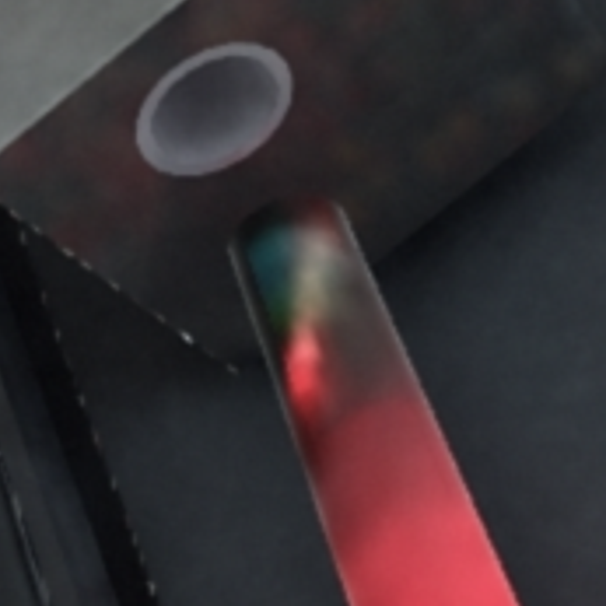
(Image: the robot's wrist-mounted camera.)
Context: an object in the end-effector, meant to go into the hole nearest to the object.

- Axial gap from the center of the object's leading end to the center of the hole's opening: 13.5 mm
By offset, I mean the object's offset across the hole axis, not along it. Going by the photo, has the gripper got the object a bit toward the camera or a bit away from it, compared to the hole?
A bit away from the camera, 8.0 mm.
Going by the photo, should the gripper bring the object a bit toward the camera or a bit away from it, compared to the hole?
A bit toward the camera, 8.0 mm.
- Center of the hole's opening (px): [215, 110]
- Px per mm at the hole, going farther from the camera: 6.0
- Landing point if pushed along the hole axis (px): [234, 154]
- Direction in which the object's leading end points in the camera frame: [-0.33, -0.73, 0.60]
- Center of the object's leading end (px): [287, 235]
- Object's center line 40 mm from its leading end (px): [411, 548]
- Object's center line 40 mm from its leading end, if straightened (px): [471, 516]
